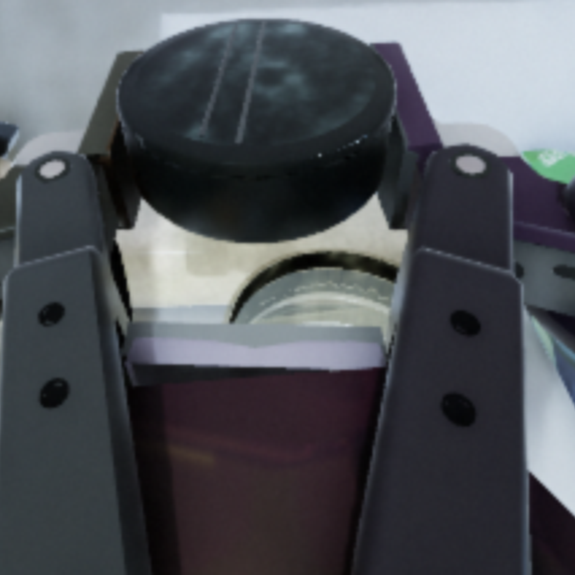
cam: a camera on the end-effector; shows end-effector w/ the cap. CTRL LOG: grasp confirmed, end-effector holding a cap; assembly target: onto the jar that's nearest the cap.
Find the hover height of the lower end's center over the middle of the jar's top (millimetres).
24.9 mm
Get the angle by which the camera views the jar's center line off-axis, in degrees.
39.8 deg
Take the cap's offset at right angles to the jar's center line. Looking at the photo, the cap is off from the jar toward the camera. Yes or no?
No
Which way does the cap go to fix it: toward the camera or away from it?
Toward the camera, 26.4 mm.
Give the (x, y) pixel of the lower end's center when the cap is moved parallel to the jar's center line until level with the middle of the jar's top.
(257,236)
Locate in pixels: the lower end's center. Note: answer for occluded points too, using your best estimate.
(255,149)
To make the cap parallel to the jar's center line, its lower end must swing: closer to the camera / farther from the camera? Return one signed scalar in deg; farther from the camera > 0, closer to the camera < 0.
-7.7
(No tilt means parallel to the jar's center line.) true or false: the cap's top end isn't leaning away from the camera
true
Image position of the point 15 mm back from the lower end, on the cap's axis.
(253,92)
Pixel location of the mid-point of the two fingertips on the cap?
(254,75)
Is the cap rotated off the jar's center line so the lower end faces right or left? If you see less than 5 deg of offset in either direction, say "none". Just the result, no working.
none
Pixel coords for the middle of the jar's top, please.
(346,334)
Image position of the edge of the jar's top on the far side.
(339,246)
